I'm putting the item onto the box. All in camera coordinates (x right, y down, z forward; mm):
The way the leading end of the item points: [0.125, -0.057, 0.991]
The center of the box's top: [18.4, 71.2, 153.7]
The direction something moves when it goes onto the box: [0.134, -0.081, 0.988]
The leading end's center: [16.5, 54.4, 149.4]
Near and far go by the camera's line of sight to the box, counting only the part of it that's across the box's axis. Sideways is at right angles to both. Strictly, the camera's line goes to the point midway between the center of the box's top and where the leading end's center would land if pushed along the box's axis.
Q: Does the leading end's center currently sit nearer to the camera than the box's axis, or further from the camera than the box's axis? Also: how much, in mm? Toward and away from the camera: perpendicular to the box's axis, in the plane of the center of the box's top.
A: nearer, 17.1 mm

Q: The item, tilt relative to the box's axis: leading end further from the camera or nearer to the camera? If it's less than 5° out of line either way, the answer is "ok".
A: ok

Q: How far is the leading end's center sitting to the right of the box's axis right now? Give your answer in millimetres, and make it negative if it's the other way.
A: -2.0

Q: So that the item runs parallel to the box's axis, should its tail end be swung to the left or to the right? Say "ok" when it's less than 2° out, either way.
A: ok
